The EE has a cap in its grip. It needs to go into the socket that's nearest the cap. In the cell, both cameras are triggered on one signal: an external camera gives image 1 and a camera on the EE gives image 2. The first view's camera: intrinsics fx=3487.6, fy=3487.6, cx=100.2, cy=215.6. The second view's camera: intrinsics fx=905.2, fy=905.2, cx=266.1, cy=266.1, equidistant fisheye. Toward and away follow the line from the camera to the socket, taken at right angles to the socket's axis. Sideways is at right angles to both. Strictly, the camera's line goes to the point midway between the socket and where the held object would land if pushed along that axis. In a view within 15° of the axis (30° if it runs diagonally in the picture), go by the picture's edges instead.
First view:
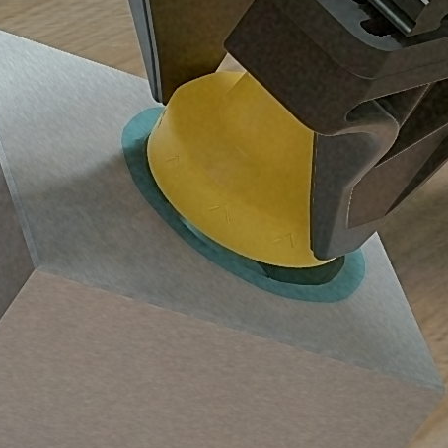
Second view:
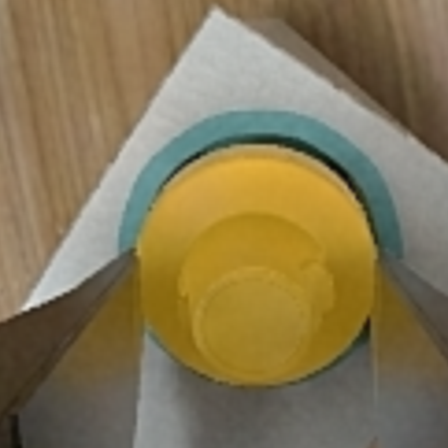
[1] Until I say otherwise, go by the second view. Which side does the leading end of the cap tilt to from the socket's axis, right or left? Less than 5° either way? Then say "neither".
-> neither
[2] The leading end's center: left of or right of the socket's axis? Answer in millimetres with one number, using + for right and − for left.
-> -0.7
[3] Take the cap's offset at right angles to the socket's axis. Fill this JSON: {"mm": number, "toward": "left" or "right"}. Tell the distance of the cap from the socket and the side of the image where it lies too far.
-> {"mm": 0.7, "toward": "left"}
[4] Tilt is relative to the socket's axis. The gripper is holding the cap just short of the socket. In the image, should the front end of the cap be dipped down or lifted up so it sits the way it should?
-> down
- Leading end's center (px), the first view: [250, 187]
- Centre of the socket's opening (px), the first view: [244, 202]
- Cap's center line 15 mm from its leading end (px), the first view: [286, 126]
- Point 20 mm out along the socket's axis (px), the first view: [303, 120]
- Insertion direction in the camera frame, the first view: [-0.50, 0.72, 0.48]
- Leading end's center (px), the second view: [256, 257]
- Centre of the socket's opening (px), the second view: [260, 252]
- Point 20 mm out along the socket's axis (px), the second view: [261, 275]
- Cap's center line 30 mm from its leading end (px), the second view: [253, 325]
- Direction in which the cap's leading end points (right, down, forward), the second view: [0.00, -0.33, 0.94]
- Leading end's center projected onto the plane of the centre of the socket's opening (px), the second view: [256, 254]
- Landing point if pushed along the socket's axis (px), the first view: [240, 200]
